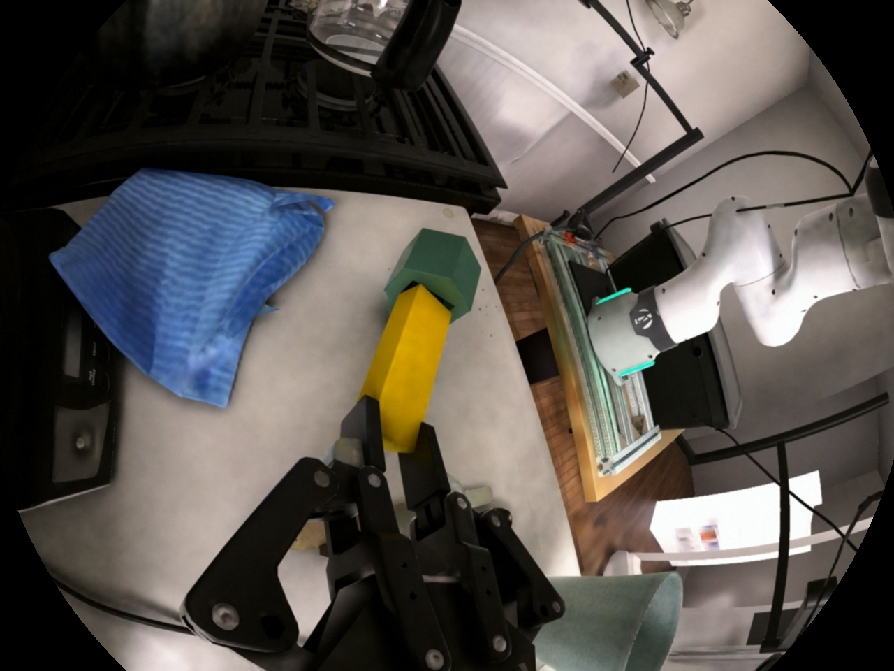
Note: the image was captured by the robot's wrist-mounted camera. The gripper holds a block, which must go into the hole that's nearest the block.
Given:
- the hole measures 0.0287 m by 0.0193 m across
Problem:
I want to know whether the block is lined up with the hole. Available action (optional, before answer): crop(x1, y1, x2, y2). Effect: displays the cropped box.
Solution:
crop(260, 240, 540, 520)
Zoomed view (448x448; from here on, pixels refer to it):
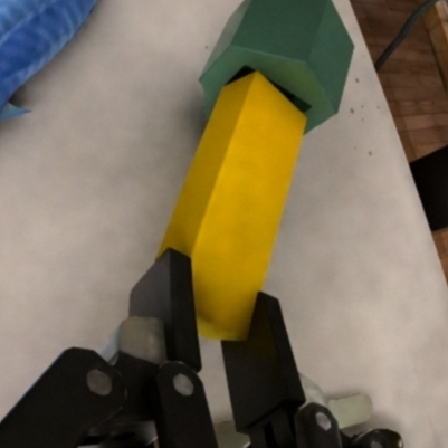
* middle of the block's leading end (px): (265,101)
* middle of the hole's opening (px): (266,97)
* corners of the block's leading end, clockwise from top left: (221,85), (257,68), (308,117), (272,130)
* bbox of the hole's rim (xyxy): [221, 64, 312, 126]
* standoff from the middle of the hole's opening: 2.0 mm
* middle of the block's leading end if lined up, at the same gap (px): (264,101)
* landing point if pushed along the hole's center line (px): (266,97)

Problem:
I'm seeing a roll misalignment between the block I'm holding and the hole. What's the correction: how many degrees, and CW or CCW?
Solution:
16° CCW

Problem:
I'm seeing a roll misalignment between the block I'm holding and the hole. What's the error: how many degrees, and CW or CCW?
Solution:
16° CW

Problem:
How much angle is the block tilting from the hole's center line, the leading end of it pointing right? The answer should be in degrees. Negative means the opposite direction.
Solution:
-1

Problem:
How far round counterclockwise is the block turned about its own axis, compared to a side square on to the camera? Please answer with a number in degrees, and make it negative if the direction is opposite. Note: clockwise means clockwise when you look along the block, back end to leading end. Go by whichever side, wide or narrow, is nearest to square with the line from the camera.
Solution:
-36

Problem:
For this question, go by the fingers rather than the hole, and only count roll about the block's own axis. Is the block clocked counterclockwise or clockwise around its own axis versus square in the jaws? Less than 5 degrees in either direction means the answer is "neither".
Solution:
clockwise

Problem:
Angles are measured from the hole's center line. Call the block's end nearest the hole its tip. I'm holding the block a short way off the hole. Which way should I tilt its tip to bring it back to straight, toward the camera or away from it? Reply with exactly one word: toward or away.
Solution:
toward

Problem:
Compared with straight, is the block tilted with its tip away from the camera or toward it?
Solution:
It's tilted with its tip away from the camera.
